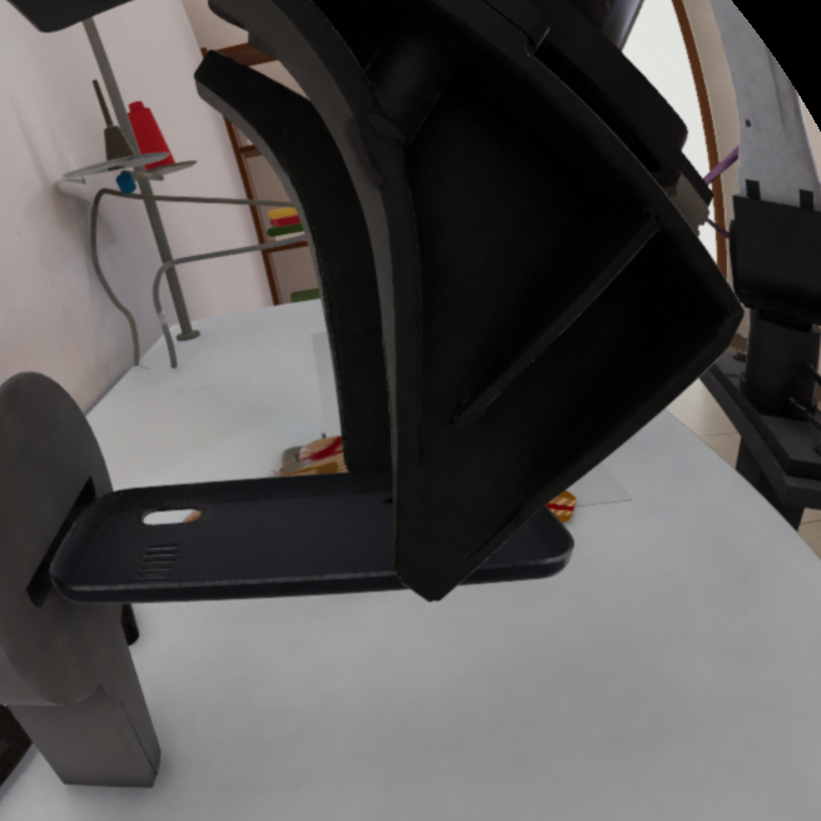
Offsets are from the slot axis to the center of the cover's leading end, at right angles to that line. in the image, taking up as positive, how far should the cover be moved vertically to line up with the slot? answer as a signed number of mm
+1.5 mm
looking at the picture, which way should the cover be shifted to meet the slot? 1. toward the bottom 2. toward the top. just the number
2
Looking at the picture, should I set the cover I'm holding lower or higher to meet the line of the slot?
higher
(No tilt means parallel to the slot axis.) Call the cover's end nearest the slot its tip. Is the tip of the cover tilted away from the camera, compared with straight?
No
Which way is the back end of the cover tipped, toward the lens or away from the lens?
Away from the lens
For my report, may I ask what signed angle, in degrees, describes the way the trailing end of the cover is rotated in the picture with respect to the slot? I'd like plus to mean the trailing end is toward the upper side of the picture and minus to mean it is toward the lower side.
-4.1°
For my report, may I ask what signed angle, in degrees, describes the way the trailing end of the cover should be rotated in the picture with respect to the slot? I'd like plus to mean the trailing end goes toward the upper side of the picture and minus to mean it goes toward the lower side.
+4.1°
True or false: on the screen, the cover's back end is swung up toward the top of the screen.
False
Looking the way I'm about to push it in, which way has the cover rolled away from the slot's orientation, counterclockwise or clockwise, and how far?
Clockwise, 4.9°.
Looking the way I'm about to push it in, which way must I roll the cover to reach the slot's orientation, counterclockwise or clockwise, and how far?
Counterclockwise, 4.9°.
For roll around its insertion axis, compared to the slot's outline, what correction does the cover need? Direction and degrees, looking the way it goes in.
Counterclockwise 4.9°
